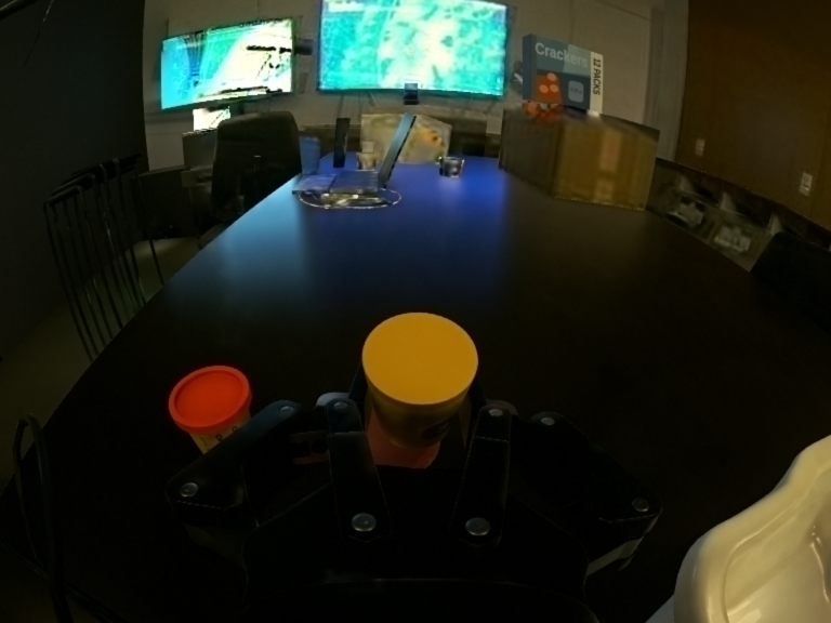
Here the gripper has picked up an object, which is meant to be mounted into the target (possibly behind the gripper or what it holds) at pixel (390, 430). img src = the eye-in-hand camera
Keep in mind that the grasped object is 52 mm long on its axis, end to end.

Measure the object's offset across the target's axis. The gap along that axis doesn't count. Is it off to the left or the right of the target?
right
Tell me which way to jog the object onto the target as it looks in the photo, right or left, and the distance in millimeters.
Left, 12 millimeters
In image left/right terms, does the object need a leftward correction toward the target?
Yes
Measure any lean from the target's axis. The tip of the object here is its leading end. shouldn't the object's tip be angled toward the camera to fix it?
yes
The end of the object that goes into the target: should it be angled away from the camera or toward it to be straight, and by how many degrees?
Toward the camera, 14°
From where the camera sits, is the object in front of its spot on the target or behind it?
in front
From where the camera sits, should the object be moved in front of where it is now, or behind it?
behind
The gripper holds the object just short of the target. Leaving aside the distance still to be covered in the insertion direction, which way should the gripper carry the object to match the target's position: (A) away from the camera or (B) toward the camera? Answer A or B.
A
